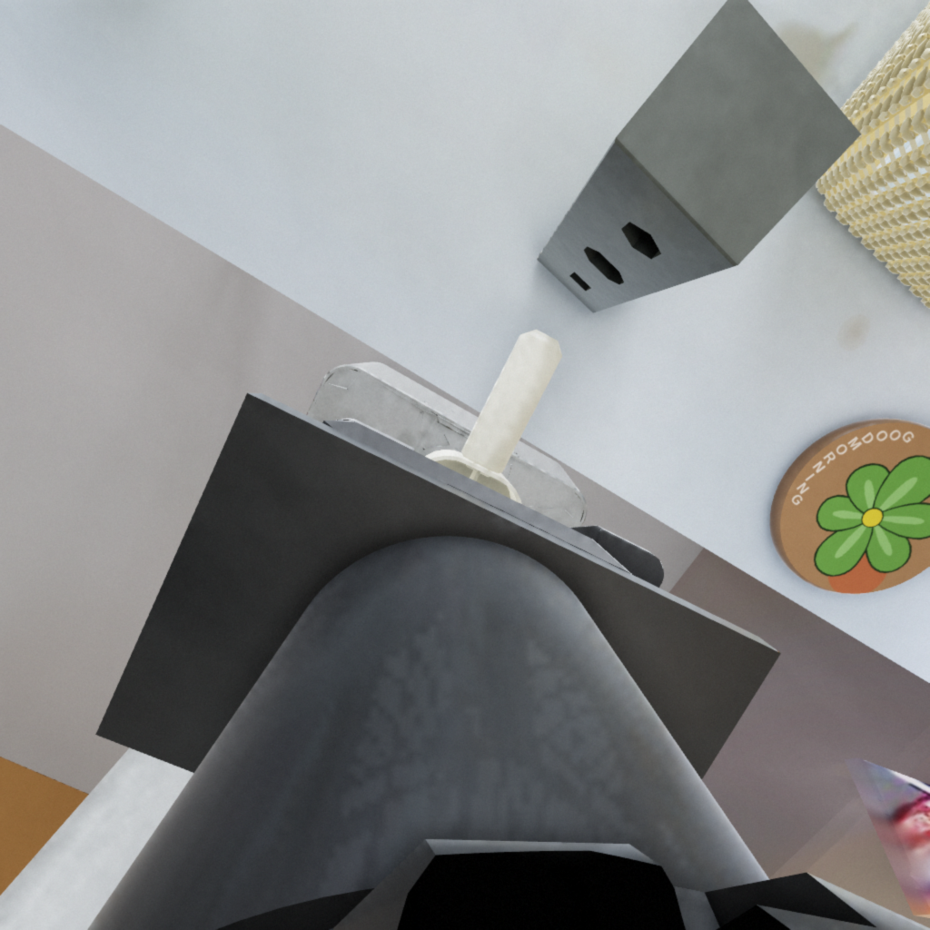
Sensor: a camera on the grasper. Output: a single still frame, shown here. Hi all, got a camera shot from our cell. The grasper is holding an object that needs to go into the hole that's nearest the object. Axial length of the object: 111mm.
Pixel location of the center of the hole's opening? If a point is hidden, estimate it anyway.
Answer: (603, 266)

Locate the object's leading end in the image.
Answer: (545, 336)

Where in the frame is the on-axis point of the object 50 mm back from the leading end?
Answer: (484, 457)

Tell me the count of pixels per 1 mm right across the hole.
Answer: 2.8

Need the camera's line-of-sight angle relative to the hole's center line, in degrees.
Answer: 73°

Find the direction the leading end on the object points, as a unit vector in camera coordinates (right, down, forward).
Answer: [0.45, -0.89, -0.10]

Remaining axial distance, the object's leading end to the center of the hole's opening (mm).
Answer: 30.7 mm

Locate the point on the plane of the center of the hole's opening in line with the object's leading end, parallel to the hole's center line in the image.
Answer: (605, 267)

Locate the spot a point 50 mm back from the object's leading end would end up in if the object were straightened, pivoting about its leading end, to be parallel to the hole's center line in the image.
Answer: (457, 437)

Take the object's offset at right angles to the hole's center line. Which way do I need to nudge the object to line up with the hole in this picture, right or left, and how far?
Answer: Left, 0.7 mm

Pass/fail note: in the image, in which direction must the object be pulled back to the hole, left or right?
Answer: Left

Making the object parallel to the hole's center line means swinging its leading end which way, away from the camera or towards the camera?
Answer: Towards

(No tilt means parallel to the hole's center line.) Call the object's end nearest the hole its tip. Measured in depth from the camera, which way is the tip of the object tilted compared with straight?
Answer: Away from the camera

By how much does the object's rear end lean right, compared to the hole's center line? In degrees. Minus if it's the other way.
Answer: 14

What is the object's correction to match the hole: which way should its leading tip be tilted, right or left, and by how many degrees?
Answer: Right, 14 degrees

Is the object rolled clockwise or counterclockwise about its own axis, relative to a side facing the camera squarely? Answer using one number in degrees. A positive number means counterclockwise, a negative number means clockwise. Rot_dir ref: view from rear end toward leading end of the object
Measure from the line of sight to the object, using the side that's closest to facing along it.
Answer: -8

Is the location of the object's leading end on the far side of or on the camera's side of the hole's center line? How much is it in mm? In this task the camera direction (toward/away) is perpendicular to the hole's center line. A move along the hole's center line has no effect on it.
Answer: 0.0 mm
